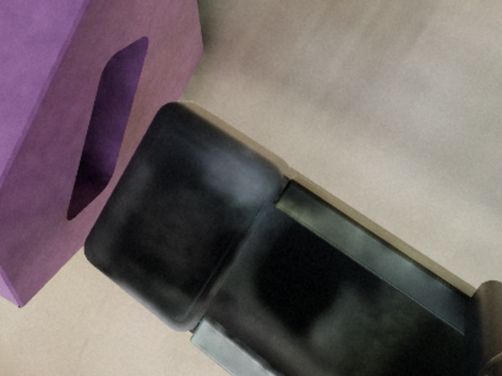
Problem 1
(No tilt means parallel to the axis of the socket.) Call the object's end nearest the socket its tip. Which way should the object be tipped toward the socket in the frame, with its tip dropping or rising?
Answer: dropping
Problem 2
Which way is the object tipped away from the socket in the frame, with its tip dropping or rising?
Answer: rising
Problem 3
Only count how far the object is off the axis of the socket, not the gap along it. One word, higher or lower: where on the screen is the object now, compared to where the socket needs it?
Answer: lower
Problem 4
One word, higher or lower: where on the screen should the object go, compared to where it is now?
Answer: higher
